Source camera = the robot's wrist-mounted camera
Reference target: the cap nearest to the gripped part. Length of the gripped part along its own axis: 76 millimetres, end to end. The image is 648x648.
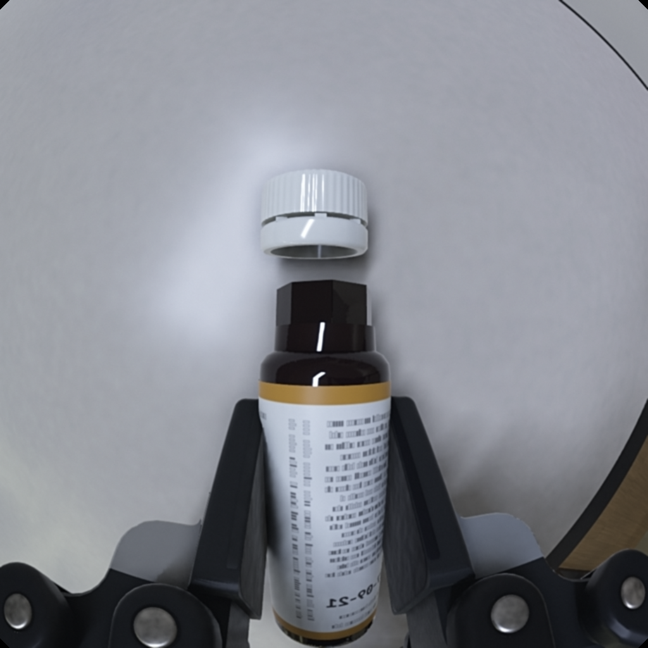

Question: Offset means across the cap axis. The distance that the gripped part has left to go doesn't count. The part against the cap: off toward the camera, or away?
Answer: toward the camera

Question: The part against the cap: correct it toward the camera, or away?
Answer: away

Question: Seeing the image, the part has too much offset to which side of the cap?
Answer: The right

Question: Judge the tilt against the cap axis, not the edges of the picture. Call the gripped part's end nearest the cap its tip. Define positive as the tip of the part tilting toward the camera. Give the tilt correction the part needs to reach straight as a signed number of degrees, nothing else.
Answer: 10
